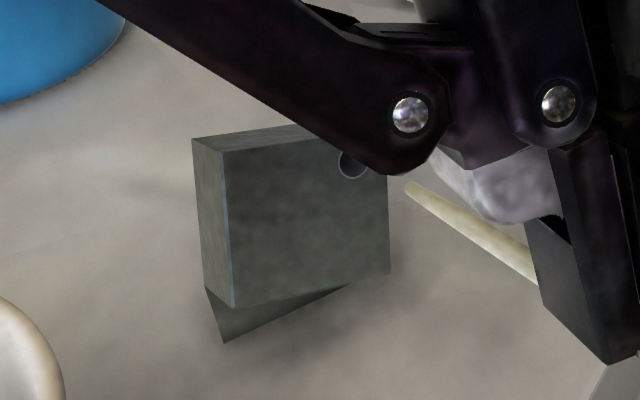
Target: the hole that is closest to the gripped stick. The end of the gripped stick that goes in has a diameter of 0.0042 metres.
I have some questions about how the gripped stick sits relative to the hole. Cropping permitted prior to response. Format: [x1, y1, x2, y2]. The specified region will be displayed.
[320, 60, 500, 240]
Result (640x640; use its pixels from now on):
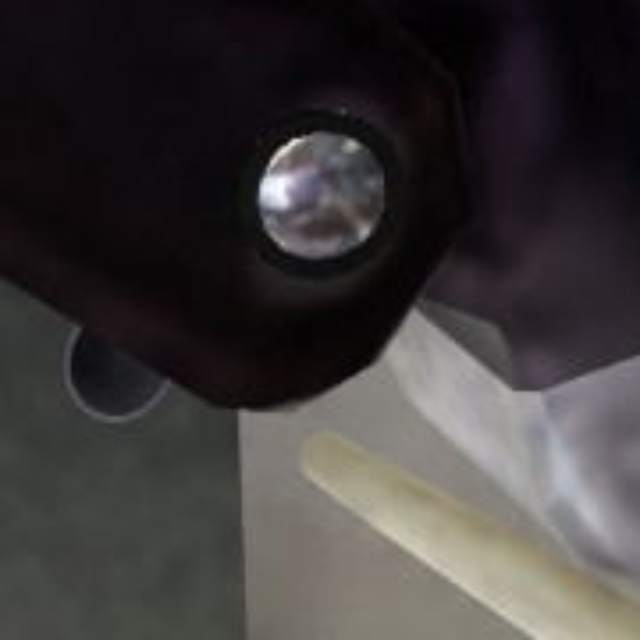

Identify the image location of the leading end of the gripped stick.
(320, 454)

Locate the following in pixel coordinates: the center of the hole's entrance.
(120, 360)

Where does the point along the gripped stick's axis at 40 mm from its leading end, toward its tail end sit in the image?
(526, 586)

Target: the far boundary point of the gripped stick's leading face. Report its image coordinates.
(342, 463)

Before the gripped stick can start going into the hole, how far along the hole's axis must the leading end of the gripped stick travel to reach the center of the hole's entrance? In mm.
29 mm

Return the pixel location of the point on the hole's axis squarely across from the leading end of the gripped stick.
(313, 434)

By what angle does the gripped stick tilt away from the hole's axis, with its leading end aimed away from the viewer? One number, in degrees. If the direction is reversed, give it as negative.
12.0

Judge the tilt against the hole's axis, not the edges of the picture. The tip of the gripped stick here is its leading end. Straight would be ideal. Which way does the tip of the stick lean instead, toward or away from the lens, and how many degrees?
Away from the lens, 12.0°

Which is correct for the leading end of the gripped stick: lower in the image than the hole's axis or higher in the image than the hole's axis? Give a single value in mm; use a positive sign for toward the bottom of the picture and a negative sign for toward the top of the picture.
1

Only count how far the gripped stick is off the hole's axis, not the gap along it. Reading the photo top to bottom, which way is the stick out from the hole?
Toward the bottom

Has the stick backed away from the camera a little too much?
Yes

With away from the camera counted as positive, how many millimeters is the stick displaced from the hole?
1 mm

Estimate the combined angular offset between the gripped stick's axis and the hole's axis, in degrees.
12.7°
